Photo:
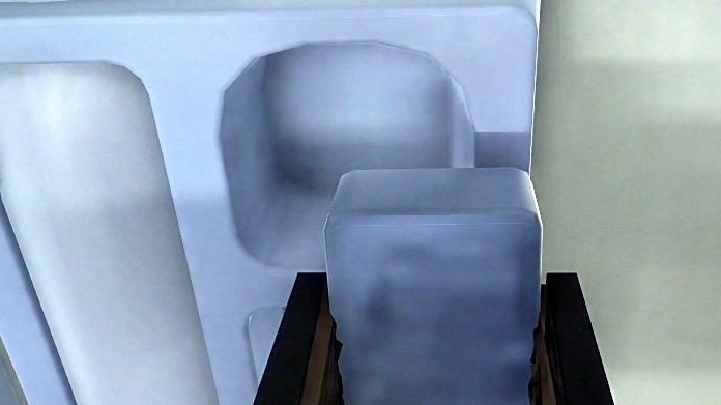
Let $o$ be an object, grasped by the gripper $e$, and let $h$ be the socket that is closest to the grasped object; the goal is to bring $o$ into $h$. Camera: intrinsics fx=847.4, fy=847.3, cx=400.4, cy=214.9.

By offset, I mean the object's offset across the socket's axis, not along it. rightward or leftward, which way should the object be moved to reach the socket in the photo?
leftward
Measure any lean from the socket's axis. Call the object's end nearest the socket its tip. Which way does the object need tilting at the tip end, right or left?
Left
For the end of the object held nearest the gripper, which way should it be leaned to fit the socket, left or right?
right
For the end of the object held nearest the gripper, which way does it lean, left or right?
left
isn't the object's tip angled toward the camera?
no
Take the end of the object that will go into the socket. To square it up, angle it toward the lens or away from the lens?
Toward the lens
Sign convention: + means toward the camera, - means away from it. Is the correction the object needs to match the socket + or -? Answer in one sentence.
The correction is +.
